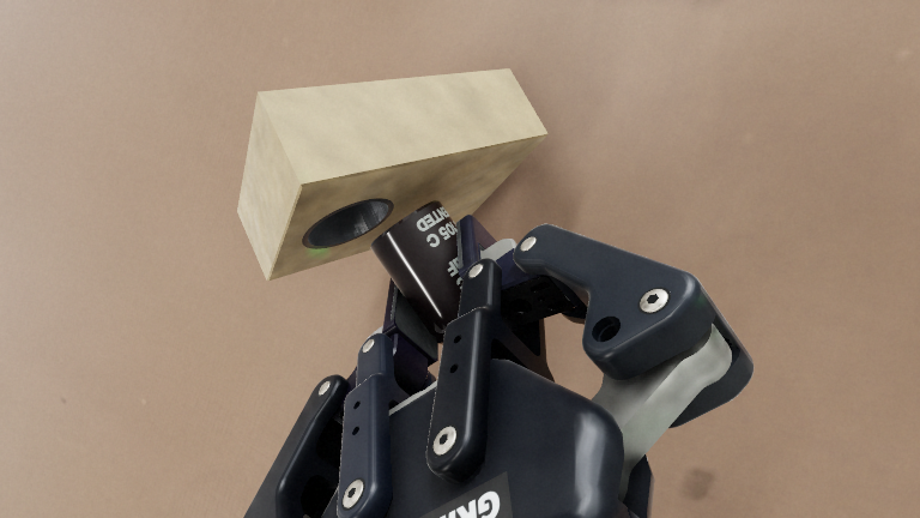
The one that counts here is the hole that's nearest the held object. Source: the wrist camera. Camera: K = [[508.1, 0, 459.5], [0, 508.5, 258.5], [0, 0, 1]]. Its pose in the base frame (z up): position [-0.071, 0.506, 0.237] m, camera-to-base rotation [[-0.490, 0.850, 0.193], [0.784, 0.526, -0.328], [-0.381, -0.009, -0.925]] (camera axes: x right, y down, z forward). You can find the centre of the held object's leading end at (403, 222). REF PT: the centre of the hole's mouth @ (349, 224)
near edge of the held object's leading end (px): (405, 216)
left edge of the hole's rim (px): (309, 243)
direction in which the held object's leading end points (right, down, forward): [-0.57, -0.82, -0.03]

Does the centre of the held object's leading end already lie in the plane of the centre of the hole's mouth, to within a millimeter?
no
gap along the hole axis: 8.5 mm
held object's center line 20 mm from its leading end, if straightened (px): (428, 271)
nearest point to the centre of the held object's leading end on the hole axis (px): (358, 245)
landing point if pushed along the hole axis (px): (393, 202)

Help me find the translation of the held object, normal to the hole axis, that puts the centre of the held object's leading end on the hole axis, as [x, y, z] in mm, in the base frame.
[14.6, -8.0, 6.9]

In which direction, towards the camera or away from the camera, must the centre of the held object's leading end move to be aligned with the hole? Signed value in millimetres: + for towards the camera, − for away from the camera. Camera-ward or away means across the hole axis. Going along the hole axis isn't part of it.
-1.2

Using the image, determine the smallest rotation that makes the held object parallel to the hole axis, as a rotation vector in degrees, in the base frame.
[13, -7, -3]

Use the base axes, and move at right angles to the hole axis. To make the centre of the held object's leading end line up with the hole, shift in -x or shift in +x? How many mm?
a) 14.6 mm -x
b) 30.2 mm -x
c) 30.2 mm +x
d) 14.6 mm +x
d

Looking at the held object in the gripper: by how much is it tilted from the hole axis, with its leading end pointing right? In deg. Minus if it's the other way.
-9

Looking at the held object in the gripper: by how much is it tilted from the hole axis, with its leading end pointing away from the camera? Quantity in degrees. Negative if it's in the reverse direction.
-12

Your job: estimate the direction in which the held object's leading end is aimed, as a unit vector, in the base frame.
[-0.43, -0.87, 0.25]
